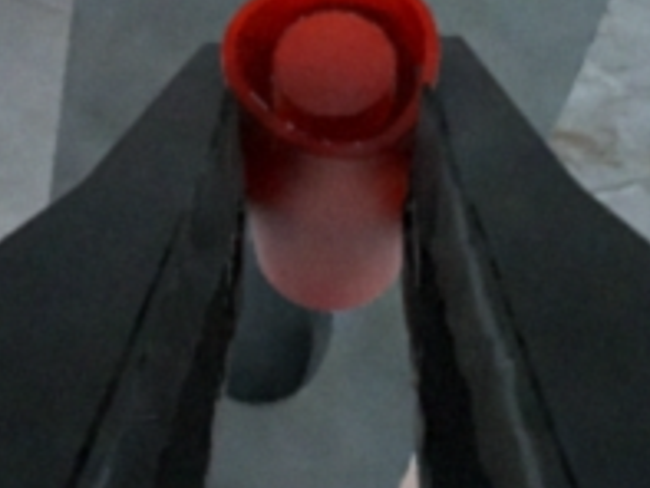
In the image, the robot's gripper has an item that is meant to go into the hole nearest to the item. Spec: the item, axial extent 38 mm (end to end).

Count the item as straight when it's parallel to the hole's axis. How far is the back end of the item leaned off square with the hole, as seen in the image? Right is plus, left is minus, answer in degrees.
-9.6°

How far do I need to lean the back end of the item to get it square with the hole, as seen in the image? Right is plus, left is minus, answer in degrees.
9.6°

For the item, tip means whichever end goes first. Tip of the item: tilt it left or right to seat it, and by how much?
Left by 9.6°

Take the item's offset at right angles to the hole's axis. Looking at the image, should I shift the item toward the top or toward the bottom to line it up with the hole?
Shift it toward the bottom of the image.

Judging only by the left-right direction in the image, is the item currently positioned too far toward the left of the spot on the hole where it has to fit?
No

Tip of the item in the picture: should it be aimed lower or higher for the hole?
higher

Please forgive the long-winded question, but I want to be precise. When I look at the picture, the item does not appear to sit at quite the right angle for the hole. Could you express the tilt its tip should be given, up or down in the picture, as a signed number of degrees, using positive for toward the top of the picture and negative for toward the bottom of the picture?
+8.7°

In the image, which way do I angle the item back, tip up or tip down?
Tip up
